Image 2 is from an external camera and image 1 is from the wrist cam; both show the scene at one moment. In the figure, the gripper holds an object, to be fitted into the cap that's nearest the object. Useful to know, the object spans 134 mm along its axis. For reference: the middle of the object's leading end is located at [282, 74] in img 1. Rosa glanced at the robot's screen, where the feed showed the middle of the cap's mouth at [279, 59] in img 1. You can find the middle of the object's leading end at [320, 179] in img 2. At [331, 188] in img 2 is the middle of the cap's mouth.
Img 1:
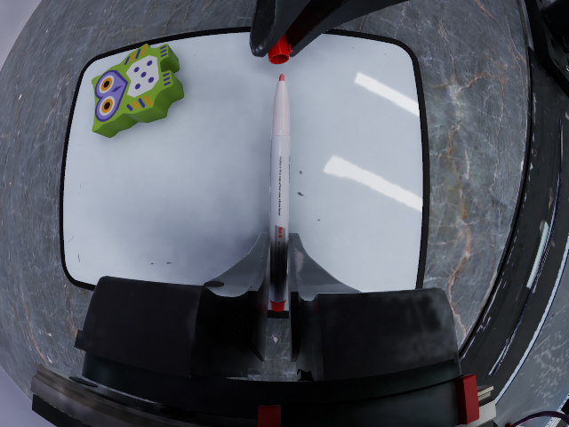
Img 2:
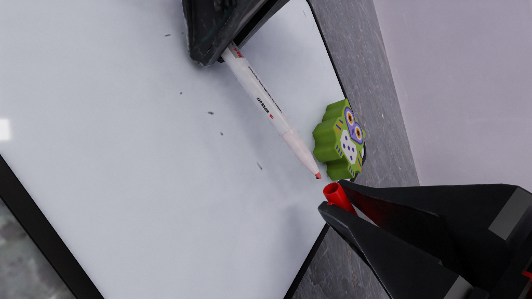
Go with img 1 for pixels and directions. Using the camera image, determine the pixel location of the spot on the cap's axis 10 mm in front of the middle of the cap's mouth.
[282, 75]
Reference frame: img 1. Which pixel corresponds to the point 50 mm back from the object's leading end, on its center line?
[279, 170]
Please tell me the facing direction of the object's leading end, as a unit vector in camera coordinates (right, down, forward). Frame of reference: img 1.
[0.02, -0.97, -0.26]
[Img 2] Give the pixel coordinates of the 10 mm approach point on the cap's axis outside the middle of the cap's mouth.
[323, 175]
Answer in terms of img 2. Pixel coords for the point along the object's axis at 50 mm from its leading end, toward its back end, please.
[268, 106]
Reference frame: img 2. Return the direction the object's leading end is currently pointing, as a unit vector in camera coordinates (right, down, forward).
[0.59, 0.81, 0.04]
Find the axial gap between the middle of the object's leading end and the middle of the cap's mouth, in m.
0.008 m
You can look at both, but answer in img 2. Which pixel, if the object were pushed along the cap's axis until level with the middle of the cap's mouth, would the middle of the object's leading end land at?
[326, 189]
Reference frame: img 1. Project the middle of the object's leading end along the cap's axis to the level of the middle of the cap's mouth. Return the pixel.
[279, 61]
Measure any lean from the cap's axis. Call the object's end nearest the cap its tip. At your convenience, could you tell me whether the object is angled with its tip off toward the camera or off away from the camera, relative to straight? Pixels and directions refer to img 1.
Toward
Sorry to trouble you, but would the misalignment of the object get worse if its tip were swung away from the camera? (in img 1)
No
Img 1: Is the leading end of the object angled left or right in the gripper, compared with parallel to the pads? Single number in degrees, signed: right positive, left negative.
+1
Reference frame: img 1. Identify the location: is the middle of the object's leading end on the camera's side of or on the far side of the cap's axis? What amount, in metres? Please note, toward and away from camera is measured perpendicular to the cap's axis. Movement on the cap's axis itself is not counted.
far side, 0.003 m
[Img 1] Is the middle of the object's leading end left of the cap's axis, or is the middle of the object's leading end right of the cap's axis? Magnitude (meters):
0.000 m
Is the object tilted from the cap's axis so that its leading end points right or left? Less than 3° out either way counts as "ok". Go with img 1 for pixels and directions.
right
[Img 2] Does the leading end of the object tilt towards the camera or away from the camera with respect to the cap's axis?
towards
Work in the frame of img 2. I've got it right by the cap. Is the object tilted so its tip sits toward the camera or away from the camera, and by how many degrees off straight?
Tip toward the camera, 16°
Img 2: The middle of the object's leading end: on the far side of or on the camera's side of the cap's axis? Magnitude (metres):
far side, 0.001 m
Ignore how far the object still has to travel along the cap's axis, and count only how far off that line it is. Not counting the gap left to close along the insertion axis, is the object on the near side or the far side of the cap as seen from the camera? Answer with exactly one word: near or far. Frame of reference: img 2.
far
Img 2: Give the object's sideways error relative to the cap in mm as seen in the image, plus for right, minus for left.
-2 mm
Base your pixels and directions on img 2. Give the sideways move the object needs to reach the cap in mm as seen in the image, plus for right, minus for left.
+2 mm
